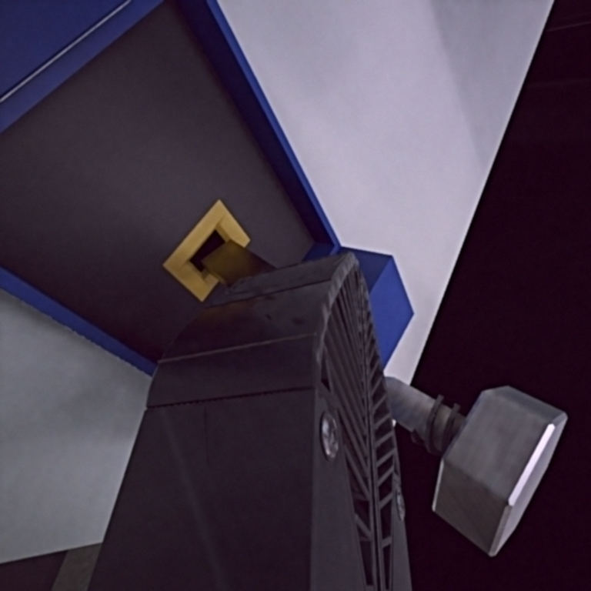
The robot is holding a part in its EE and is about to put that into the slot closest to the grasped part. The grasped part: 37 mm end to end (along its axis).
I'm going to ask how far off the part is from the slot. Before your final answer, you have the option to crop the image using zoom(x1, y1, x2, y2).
zoom(140, 180, 270, 310)
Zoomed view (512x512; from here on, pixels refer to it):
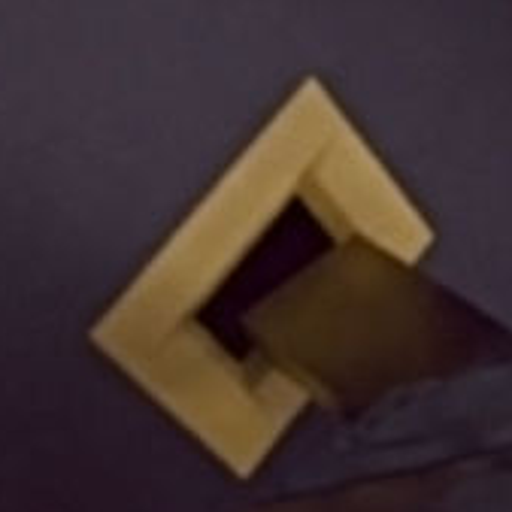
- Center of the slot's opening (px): [278, 281]
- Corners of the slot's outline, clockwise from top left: [307, 176], [363, 245], [249, 386], [186, 321]
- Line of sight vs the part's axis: 34 deg
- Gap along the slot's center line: 1.4 mm
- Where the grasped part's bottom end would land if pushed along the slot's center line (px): [299, 292]
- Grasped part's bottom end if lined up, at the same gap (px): [289, 284]

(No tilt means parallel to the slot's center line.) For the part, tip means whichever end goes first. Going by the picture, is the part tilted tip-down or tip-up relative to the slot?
tip-up

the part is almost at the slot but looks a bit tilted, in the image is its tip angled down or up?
its tip is angled up.

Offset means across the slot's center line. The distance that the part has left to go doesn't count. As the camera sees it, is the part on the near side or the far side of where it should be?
the far side

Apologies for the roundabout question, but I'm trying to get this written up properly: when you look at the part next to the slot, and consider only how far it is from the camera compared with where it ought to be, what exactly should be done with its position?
Move it closer to the camera

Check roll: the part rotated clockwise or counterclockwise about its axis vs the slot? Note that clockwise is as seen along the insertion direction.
Clockwise

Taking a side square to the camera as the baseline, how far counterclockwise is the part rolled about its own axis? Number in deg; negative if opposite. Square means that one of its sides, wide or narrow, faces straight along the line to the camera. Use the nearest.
-21

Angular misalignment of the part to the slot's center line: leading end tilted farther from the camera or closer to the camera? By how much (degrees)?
4 deg farther

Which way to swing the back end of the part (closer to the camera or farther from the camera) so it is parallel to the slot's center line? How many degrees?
4 deg farther
